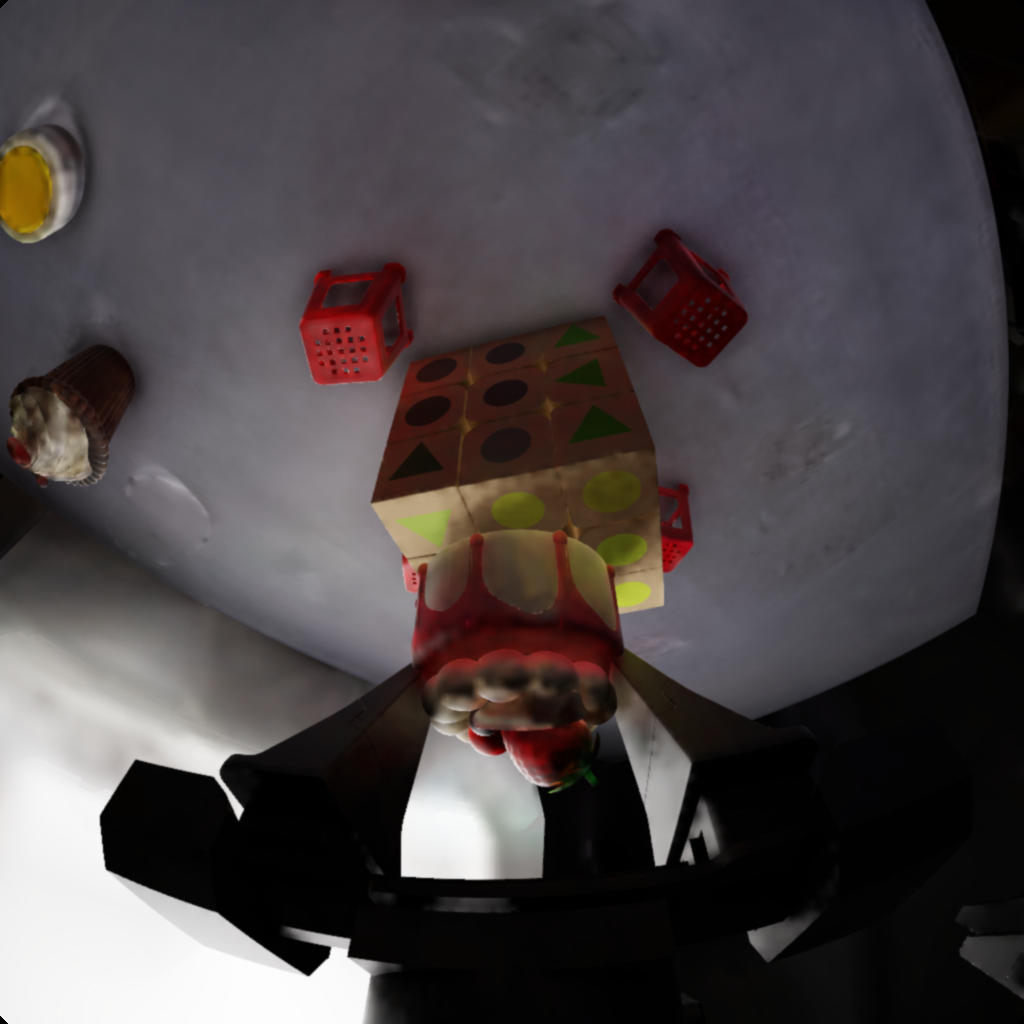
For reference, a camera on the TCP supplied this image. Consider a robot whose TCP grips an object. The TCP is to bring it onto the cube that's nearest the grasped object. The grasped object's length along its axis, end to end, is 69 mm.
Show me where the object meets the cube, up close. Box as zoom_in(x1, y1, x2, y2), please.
zoom_in(110, 240, 720, 850)
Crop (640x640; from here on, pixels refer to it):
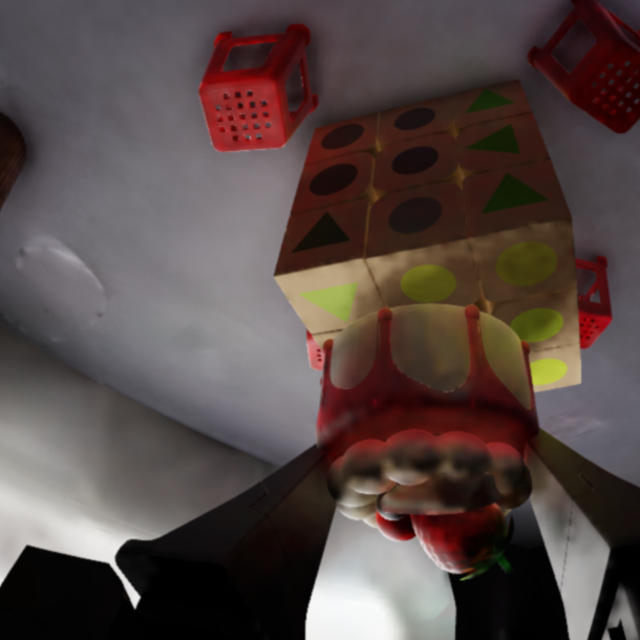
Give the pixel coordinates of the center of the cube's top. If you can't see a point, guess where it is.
[449, 341]
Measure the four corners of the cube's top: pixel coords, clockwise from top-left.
[270, 277], [576, 216], [582, 386], [368, 419]
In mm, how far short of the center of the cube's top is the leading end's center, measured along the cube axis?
9.3 mm
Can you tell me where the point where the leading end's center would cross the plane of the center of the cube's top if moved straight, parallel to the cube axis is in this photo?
[423, 341]
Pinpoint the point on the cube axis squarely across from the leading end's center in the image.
[451, 364]
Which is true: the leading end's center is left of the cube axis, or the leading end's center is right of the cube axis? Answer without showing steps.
Left
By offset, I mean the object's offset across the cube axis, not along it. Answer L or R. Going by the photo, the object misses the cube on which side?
L
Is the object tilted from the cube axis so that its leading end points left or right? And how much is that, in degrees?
Left, 1 degree
